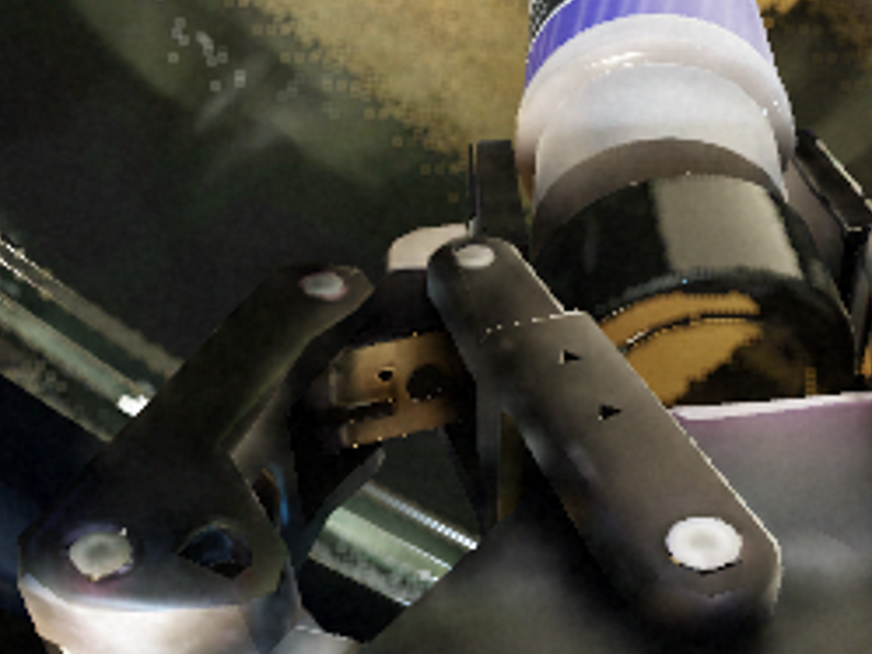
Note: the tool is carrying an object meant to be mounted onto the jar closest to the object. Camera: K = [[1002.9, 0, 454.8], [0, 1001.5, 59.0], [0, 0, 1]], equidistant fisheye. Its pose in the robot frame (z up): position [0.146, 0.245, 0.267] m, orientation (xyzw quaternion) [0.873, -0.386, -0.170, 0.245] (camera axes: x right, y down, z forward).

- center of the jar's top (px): (661, 242)
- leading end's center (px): (673, 297)
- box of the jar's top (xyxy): [530, 139, 791, 327]
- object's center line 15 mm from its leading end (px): (692, 370)
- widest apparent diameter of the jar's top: 261 px
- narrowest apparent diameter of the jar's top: 187 px
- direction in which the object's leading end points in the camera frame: [0.00, -0.47, 0.88]
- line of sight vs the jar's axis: 45 degrees
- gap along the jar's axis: 5.2 mm
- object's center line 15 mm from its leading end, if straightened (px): (678, 378)
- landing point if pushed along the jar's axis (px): (671, 271)
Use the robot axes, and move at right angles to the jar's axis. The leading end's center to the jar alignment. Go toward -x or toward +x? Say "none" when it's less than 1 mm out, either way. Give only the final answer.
+x
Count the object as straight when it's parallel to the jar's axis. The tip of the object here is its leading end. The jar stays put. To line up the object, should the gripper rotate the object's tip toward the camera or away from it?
Rotate the tip 5° toward the camera.
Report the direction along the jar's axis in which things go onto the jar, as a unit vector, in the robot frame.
[0.00, 0.00, -1.00]
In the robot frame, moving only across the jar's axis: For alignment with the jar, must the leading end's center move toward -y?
no
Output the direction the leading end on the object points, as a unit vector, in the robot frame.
[-0.15, 0.01, -0.99]
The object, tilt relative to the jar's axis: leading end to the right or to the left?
left
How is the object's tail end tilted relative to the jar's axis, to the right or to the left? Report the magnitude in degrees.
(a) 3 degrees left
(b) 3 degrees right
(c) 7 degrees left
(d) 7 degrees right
d
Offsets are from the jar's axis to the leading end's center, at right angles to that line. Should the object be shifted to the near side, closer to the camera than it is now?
Yes
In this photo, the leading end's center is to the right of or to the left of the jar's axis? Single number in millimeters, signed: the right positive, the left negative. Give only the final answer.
+1.2
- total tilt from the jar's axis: 9 degrees
